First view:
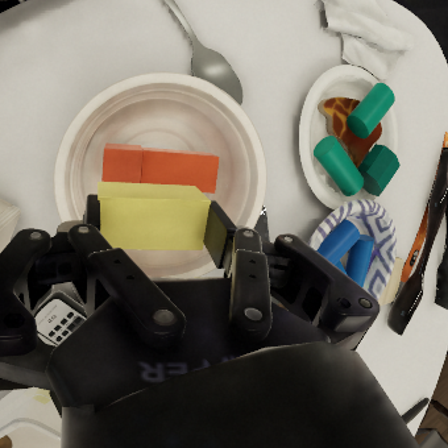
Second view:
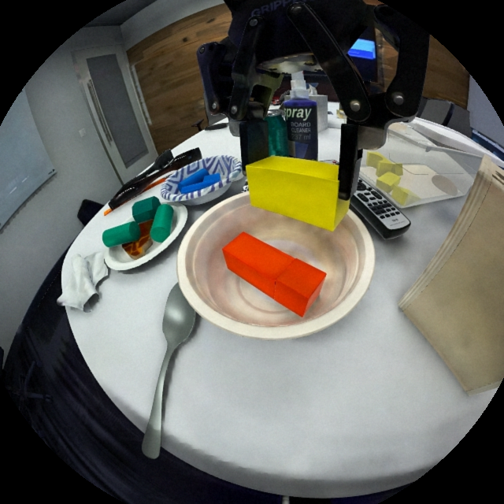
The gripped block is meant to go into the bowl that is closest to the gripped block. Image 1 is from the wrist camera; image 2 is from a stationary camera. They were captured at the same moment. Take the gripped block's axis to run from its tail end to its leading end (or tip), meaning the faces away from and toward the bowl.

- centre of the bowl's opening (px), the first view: [165, 184]
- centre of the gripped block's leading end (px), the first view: [145, 206]
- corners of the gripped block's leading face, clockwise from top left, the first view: [97, 181], [195, 185], [188, 229], [95, 226]
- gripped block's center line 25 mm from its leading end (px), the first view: [152, 222]
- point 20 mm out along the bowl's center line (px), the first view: [171, 189]
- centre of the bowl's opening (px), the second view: [273, 236]
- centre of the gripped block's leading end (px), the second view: [299, 207]
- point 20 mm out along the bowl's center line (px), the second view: [271, 216]
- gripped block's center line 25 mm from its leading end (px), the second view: [298, 171]
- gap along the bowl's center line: 26.9 mm
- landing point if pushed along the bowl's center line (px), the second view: [298, 237]
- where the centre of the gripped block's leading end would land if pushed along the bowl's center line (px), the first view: [141, 197]
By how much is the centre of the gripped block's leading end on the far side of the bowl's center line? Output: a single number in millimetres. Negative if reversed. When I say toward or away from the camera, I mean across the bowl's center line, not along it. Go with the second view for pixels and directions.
-0.8
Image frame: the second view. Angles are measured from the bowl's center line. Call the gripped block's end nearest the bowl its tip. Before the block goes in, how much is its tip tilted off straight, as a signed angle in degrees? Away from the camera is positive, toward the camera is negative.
-7.4°
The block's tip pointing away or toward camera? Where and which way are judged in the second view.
toward
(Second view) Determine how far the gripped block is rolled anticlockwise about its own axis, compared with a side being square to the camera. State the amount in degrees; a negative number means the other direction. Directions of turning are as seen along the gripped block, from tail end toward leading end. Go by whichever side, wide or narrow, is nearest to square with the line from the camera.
-29.4
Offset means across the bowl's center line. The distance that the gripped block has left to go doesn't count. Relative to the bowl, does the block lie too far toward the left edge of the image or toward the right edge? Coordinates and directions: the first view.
It lies too far toward the left edge.
